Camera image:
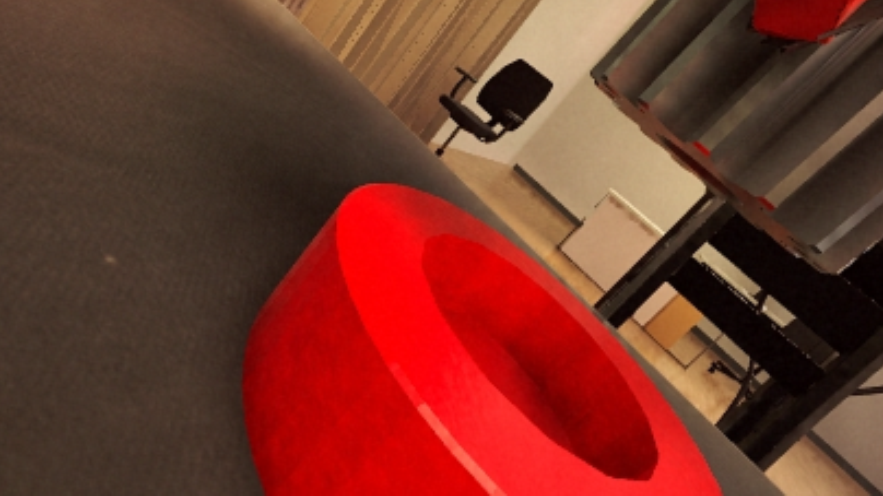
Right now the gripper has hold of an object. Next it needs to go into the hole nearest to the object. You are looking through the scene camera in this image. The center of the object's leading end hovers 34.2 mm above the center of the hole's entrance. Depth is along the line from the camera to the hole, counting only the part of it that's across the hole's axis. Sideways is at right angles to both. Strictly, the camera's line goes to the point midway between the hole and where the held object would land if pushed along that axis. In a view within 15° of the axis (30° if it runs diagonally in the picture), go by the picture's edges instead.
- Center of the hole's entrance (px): [538, 336]
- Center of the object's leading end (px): [697, 168]
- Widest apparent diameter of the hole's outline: 325 px
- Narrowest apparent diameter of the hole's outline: 105 px
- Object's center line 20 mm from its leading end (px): [809, 61]
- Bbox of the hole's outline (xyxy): [422, 234, 658, 481]
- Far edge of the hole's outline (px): [565, 308]
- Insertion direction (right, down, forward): [-0.62, 0.75, 0.24]
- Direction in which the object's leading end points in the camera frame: [-0.64, 0.72, 0.26]
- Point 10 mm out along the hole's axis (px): [582, 291]
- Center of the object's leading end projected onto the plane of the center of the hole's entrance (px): [543, 326]
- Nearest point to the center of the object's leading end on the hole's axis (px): [703, 168]
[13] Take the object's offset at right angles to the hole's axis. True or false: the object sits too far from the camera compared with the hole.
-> True
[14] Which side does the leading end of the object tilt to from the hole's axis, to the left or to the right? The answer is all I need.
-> Left
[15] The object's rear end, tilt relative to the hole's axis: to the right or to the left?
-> Right
